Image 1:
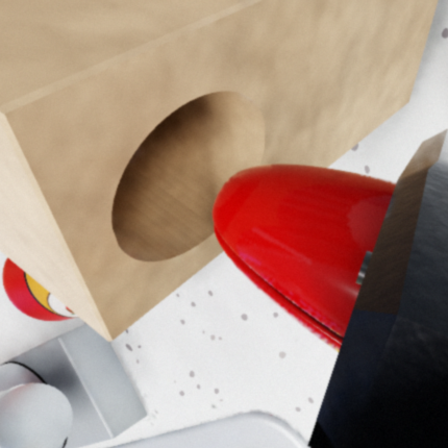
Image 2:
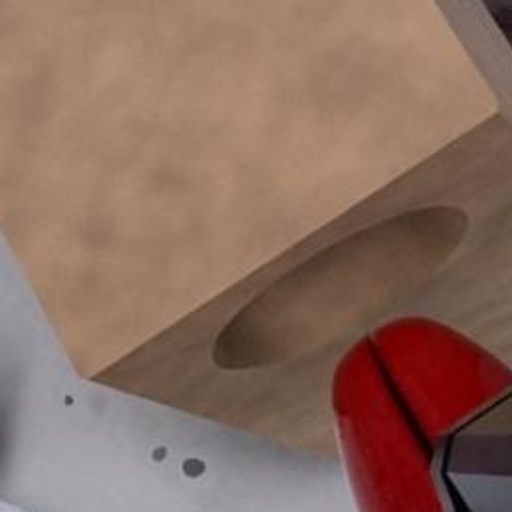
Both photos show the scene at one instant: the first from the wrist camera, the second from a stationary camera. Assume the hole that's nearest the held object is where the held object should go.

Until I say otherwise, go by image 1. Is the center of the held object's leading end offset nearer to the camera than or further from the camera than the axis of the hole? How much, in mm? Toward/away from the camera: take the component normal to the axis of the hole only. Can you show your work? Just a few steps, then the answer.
Image 1: leading end at x=224, y=197, hole at x=198, y=180
Image 2: leading end at x=369, y=332, hole at x=340, y=290
Let g be the gap along the axis, d the offset away from image 1's camera, and s the offset downward in image 1
s ≈ -0.2 mm
In image 1 it looks 4.5 mm out along the axis: 0.84 g + 0.54 d = 4.5
In image 2 it looks 0.4 mm across the axis (right is positive): -0.76 d - 0.65 s = 0.4
Solving: g = 5.6 mm, d = -0.4 mm
=> 0.4 mm nearer

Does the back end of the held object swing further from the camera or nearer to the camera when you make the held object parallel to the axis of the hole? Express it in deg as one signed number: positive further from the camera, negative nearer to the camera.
-5

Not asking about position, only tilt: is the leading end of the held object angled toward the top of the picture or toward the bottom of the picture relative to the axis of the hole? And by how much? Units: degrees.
10° down

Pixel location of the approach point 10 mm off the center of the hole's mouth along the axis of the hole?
x=246, y=214

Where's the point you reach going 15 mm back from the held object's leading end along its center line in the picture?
x=310, y=238

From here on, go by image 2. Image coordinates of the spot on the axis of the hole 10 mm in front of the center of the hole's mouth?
x=387, y=370

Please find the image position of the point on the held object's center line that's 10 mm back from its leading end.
x=422, y=413

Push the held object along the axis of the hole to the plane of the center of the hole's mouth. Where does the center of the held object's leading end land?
x=343, y=288

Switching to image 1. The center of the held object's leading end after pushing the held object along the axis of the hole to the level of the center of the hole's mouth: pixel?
x=197, y=179

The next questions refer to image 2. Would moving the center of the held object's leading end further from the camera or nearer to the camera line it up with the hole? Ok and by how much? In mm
0.1 mm further
